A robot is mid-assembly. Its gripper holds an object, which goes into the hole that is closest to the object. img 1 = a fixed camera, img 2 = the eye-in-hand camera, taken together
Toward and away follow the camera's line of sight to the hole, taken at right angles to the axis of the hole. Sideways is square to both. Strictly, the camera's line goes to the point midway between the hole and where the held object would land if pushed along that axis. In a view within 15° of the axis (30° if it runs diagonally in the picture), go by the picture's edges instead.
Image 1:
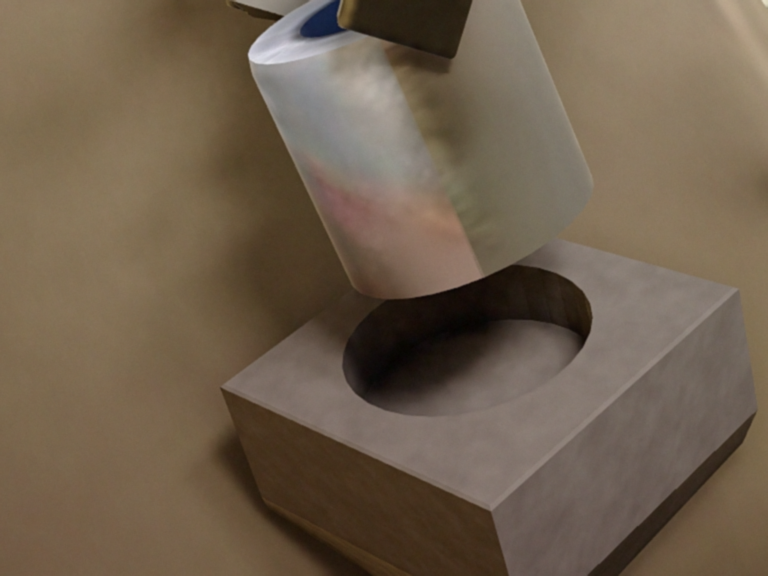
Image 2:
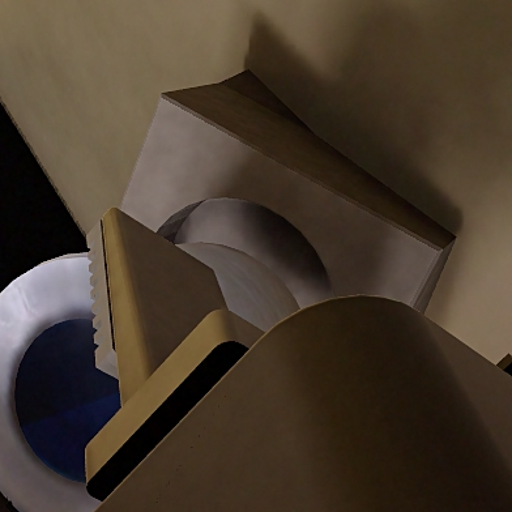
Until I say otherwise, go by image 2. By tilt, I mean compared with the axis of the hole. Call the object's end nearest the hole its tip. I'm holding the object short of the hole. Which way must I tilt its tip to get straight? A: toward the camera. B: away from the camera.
A
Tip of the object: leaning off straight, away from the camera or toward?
Away
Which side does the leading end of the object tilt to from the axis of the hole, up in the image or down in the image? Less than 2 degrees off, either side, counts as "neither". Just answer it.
Down
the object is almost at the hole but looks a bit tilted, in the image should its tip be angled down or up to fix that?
its tip should be angled up.
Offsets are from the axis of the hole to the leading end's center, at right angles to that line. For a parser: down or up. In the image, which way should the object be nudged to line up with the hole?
up
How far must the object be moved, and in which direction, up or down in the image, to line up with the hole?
7.0 mm up
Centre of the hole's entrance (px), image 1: (465, 335)
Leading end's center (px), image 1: (469, 227)
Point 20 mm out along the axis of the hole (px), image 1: (445, 261)
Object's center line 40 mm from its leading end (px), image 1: (395, 60)
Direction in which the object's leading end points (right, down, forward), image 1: [0.40, 0.84, 0.38]
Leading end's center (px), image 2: (201, 360)
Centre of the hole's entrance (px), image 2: (233, 305)
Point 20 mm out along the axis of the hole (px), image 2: (197, 328)
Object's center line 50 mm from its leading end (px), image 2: (93, 398)
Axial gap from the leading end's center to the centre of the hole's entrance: 25.9 mm
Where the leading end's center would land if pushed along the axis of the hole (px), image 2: (247, 328)
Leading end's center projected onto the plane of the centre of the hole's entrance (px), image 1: (494, 325)
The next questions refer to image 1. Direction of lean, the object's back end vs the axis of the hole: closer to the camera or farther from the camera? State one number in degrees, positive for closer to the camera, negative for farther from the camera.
-8
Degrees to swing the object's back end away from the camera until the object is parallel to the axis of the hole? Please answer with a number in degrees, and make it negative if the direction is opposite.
-8
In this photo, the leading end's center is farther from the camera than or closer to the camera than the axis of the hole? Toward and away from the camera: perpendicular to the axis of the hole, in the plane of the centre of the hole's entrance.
Farther
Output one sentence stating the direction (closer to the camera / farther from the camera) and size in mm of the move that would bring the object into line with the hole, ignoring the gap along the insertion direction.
Move it 1.2 mm closer to the camera.
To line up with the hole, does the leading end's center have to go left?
Yes
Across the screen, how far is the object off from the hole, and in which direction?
6.9 mm to the right
